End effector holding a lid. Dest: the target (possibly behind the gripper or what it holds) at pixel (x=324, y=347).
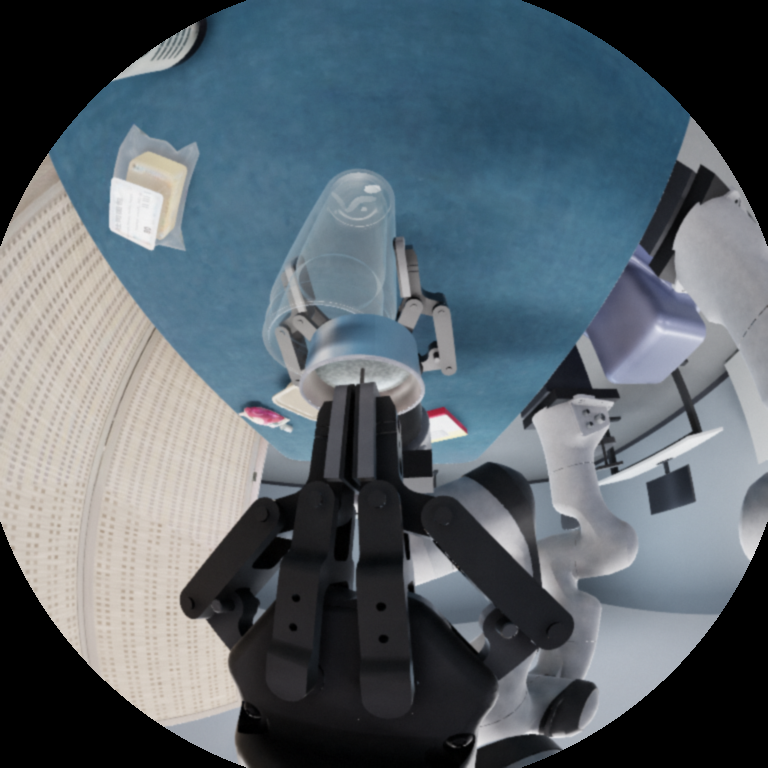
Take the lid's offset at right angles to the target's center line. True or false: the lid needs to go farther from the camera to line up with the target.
True
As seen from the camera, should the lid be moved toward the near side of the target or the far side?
far
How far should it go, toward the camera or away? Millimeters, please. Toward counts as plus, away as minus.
-7.1 mm
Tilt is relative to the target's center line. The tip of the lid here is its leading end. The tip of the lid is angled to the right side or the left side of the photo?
It is angled to the left side.
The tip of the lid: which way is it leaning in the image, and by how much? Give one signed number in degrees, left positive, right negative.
1.6°
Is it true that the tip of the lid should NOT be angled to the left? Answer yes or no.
yes
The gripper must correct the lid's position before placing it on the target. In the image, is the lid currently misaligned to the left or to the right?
To the right
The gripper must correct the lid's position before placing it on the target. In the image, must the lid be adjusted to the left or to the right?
To the left
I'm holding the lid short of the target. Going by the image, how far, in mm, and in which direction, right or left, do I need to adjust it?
17.8 mm, left
